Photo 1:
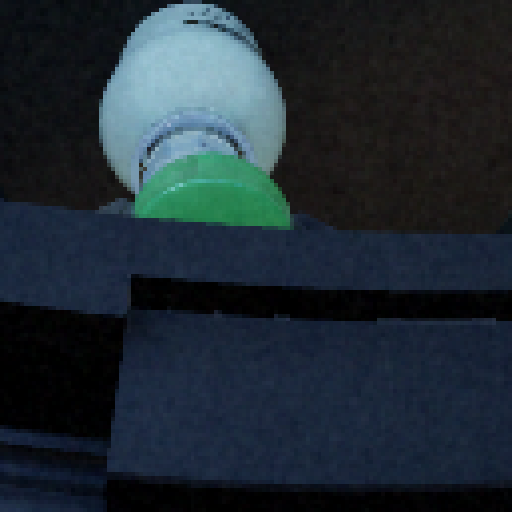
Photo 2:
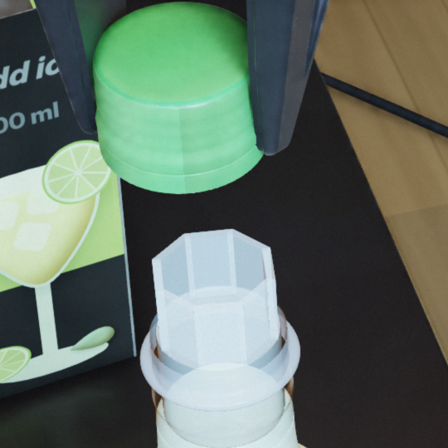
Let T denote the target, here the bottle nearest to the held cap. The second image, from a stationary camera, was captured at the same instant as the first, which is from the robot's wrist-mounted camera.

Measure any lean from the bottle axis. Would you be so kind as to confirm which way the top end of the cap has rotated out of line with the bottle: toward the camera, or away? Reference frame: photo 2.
Toward
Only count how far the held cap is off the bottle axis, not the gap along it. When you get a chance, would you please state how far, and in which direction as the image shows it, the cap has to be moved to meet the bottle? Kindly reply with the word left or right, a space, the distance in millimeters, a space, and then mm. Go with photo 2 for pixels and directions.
right 2.7 mm
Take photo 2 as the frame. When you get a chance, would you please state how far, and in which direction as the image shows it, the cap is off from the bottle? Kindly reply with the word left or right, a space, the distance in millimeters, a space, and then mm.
left 2.7 mm
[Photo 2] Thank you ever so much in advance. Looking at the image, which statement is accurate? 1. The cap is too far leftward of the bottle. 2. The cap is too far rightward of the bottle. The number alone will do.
1
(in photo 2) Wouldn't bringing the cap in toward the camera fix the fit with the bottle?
No
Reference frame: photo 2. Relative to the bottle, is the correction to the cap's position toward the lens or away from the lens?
Away from the lens
